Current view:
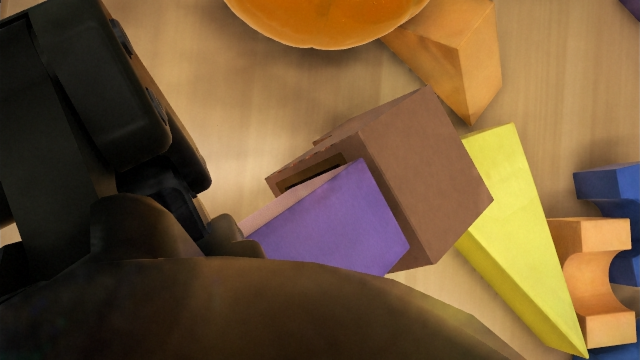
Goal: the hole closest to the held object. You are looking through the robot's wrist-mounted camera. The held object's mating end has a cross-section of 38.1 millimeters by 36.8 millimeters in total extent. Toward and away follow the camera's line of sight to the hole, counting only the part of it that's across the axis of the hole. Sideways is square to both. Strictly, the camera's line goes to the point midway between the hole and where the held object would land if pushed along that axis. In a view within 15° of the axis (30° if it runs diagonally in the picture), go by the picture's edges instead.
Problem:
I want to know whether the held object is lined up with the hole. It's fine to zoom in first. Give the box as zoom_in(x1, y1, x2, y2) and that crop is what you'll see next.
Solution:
zoom_in(220, 60, 520, 360)
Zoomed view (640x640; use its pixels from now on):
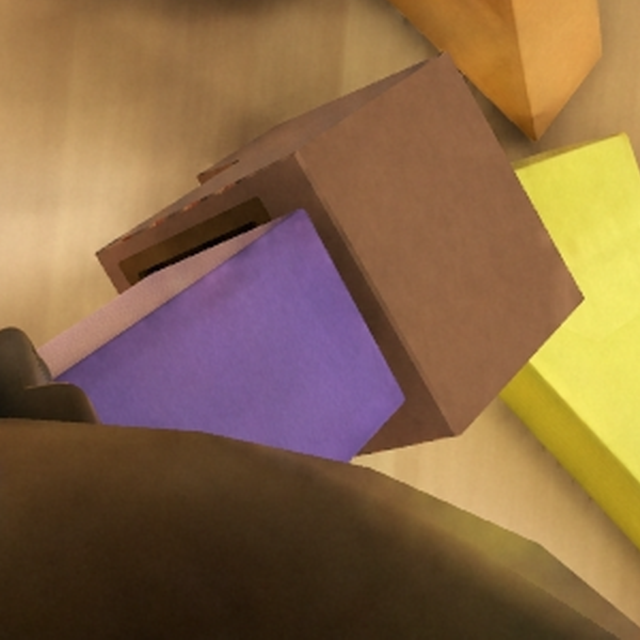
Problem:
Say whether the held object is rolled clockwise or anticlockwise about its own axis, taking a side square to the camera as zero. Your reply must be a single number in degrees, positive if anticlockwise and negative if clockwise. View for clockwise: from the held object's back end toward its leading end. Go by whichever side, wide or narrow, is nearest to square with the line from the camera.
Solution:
-15
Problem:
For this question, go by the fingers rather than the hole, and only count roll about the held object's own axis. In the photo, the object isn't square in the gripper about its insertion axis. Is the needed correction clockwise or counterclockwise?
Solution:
Clockwise
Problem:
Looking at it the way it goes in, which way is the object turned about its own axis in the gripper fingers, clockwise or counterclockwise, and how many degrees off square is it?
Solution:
2° counterclockwise
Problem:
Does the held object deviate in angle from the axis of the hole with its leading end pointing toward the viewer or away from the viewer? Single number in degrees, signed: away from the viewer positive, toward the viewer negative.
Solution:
7
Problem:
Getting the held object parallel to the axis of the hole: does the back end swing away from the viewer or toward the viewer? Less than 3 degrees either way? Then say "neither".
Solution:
Away
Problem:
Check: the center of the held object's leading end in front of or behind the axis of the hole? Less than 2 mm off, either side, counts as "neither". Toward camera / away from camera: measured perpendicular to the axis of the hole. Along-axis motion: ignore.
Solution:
In front
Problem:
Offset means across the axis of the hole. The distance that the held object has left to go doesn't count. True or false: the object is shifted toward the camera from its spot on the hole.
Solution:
True
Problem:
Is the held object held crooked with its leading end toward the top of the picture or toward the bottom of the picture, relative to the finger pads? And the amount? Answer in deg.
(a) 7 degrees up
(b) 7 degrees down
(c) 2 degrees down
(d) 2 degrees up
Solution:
d
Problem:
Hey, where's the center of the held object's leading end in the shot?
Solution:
[274, 333]
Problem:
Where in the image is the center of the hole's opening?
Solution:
[239, 330]
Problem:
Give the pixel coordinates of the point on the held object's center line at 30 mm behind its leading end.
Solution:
[174, 415]
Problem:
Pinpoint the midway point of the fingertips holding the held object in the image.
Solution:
[23, 522]
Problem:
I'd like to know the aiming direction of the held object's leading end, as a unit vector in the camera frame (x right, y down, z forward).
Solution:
[0.55, -0.38, 0.74]
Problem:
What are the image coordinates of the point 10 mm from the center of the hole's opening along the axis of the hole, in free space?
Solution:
[208, 355]
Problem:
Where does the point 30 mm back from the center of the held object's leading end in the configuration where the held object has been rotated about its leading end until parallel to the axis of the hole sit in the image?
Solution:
[162, 424]
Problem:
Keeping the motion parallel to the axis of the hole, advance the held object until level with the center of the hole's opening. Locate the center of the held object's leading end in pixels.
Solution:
[321, 294]
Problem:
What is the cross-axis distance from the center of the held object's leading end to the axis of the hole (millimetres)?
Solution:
25.0 mm
